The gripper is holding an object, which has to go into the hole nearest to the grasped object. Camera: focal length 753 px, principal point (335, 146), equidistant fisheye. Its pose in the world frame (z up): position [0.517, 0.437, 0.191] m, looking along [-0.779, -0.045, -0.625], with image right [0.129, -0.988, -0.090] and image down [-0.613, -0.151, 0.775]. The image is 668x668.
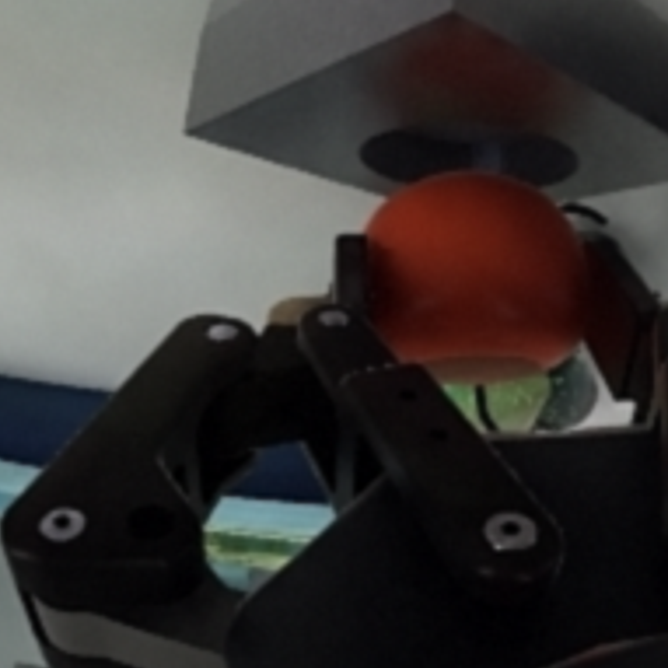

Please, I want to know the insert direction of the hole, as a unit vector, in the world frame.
[0.34, 0.03, -0.94]
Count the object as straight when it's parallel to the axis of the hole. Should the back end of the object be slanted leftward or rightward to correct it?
It should be slanted leftward.
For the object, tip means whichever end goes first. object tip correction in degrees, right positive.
5
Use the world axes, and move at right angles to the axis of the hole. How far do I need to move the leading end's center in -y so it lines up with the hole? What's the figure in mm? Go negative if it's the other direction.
1
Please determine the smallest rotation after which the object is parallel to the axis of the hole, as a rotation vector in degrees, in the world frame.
[-2, -12, -1]
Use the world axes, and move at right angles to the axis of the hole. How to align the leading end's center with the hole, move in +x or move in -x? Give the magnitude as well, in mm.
Can't tell exactly from this view: probably between 3 mm -x and 8 mm +x. A closer look or another angle would help.
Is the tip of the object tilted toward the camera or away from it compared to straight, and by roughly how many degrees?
Away from the camera, 11°
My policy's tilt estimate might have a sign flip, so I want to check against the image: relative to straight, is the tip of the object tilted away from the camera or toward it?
The tip is tilted away from the camera.
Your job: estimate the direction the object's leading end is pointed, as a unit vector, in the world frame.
[0.14, 0.07, -0.99]
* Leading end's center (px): (464, 198)
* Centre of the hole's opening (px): (469, 162)
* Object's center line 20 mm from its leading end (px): (467, 274)
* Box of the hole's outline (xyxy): [358, 122, 579, 193]
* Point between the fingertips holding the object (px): (471, 270)
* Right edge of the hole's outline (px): (579, 167)
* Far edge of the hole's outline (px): (467, 193)
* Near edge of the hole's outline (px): (470, 122)
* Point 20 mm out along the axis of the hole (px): (465, 240)
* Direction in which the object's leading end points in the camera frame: [0.03, -0.86, 0.50]
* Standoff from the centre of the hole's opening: 9 mm
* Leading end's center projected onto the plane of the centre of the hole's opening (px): (466, 162)
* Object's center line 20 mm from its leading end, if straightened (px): (459, 278)
